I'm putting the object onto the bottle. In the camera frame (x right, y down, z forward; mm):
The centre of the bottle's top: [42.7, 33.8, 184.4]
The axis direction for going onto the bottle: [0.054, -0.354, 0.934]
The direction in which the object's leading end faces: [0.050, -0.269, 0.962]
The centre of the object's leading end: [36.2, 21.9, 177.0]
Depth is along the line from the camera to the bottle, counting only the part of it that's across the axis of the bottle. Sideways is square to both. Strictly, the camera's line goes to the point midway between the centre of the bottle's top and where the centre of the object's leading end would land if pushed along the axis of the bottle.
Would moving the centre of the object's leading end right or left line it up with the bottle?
right
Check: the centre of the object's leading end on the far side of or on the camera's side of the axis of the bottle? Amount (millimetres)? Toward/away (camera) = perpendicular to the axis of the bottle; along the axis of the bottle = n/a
15.1 mm to the camera's side
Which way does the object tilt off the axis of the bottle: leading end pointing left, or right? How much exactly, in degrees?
2° left
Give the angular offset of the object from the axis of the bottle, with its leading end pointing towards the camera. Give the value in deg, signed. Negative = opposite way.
-5
